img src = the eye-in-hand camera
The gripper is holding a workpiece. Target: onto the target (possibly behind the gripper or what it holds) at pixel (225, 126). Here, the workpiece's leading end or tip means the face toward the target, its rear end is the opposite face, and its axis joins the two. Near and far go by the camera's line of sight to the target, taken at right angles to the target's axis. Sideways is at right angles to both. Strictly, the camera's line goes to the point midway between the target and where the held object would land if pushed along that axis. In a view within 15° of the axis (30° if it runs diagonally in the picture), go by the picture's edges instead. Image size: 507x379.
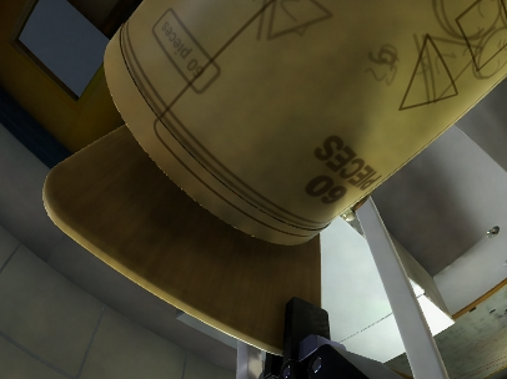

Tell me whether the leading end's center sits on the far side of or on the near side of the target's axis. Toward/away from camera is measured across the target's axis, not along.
far side

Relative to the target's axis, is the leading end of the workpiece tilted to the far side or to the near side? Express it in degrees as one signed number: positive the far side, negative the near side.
-1

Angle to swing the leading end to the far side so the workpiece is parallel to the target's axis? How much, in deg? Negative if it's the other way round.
1
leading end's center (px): (232, 168)
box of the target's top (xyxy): [102, 32, 316, 245]
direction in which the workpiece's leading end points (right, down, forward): [0.54, -0.76, -0.37]
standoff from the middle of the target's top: 21 mm
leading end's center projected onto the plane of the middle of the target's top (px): (253, 149)
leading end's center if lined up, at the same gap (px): (204, 146)
